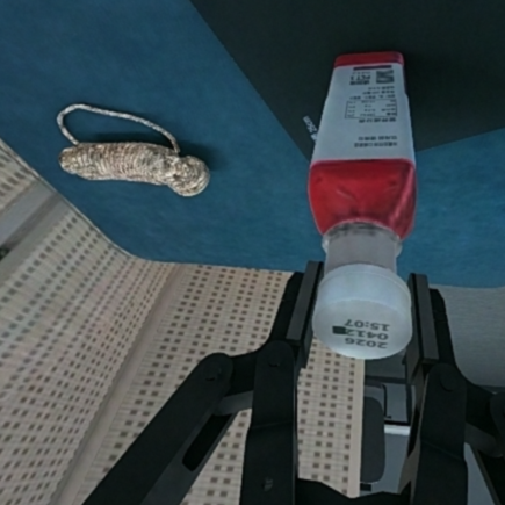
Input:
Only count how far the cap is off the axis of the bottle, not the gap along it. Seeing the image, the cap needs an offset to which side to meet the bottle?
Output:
The left

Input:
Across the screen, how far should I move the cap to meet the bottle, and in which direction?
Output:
2.1 mm to the left

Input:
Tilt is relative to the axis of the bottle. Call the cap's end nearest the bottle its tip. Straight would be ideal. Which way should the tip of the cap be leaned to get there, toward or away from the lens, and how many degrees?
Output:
Toward the lens, 15.4°

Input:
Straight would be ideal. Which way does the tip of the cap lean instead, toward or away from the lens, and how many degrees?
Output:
Away from the lens, 15.4°

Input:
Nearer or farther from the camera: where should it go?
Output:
farther

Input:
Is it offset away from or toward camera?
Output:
Toward
